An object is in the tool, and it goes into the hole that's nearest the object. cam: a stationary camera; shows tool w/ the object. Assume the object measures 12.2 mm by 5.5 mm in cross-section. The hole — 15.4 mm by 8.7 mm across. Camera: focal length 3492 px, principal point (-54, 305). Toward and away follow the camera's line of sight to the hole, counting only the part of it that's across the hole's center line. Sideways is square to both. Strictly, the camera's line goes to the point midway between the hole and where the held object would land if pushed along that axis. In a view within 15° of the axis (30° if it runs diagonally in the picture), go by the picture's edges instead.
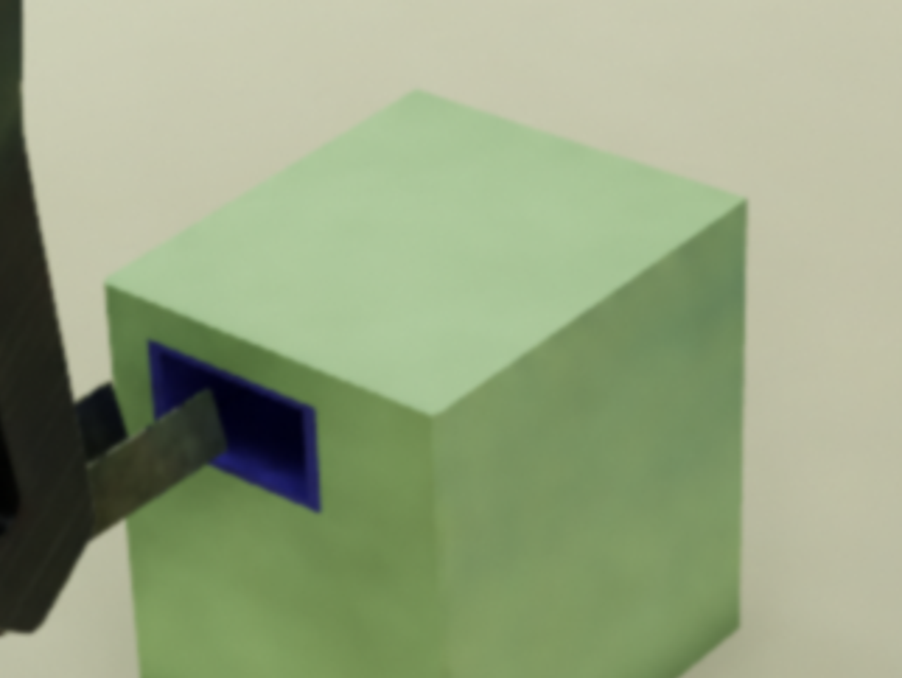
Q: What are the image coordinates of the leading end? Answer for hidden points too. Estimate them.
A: (167, 415)

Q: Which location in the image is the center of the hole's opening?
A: (233, 425)

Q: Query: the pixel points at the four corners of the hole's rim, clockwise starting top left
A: (159, 351), (302, 410), (308, 501), (167, 439)

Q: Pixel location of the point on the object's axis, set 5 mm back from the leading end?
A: (126, 441)

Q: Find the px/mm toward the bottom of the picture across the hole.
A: 12.3

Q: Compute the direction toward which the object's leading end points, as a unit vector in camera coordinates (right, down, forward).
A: [0.70, -0.41, 0.58]

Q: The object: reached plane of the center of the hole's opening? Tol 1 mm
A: no

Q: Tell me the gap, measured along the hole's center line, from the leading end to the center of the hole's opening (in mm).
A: 3.3 mm

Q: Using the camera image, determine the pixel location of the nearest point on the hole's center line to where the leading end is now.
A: (206, 443)

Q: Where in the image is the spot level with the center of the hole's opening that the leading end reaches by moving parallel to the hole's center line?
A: (194, 397)

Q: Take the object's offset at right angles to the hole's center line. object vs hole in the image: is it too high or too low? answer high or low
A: high

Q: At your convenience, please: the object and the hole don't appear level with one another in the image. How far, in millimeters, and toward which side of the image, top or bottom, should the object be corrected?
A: Toward the bottom, 3.7 mm

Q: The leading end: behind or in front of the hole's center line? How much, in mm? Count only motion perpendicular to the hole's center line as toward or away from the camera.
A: behind, 2.3 mm

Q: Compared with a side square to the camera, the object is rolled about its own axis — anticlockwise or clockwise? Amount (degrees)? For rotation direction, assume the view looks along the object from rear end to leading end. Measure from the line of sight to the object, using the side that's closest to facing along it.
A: clockwise, 25 degrees

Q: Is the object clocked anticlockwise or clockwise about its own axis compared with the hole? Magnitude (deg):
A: anticlockwise, 17 degrees

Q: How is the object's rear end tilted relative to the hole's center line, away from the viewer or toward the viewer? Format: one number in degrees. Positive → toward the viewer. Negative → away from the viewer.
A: 1
